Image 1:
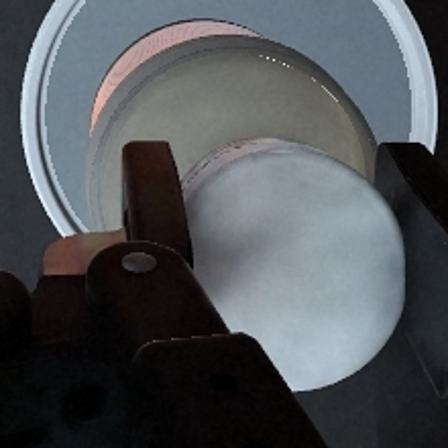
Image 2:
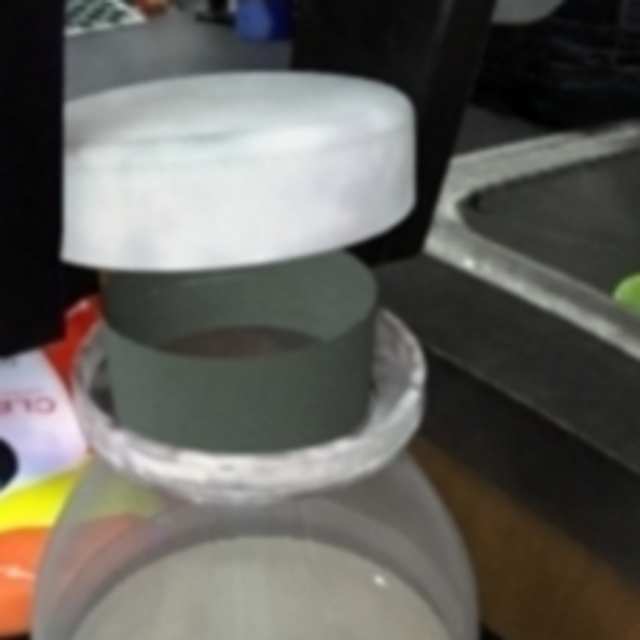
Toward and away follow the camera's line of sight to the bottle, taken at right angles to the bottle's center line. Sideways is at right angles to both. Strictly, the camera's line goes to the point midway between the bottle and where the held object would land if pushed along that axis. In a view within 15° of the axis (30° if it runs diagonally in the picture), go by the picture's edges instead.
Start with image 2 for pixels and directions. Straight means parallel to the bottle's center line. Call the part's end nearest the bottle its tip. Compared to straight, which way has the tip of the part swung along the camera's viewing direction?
Toward the camera

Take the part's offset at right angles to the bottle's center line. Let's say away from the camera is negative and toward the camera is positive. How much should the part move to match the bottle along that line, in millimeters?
+1 mm

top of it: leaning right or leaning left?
left

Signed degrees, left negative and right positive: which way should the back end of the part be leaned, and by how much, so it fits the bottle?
+2°

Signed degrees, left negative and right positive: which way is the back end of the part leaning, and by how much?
-2°

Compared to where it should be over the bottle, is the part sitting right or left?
left

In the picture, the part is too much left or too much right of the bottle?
Too much left
